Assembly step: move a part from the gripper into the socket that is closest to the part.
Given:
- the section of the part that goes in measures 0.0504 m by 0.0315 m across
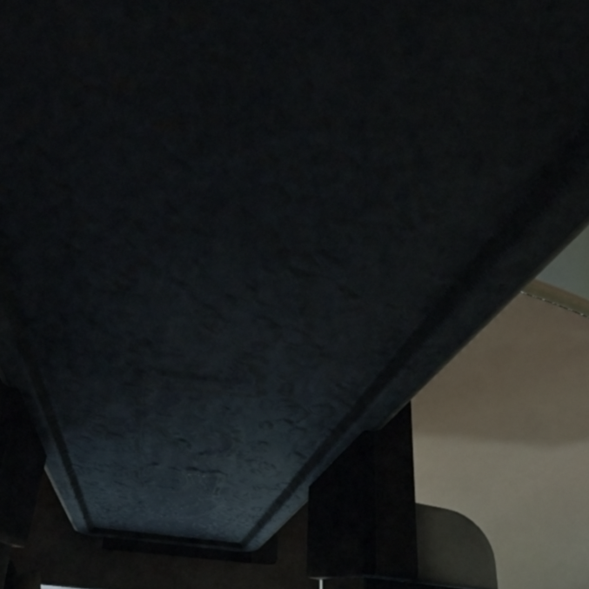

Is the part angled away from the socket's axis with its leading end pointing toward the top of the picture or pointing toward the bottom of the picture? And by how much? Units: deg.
down, 5°
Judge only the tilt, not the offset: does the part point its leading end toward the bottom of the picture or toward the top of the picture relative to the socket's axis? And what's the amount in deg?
down, 5°
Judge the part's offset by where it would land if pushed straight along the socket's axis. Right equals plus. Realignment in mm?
5.3 mm
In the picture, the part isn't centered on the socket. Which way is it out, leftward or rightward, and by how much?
Leftward, 5.3 mm
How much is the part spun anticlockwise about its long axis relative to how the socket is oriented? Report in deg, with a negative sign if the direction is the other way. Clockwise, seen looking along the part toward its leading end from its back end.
-1
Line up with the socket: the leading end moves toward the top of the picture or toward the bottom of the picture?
down
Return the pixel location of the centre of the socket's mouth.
(188, 497)
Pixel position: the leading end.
(171, 492)
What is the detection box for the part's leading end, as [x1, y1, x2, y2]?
[81, 435, 252, 554]
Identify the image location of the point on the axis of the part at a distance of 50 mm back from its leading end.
(186, 407)
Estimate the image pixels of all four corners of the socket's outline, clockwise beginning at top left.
(106, 433), (278, 452), (277, 565), (89, 547)
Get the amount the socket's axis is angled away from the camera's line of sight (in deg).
14°
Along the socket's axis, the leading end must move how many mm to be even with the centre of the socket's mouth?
Unclear when looking along the axis: probably 0 to 8 mm. A side view would settle it.
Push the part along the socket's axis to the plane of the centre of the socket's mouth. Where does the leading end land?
(170, 493)
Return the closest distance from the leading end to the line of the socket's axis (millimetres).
5.4 mm
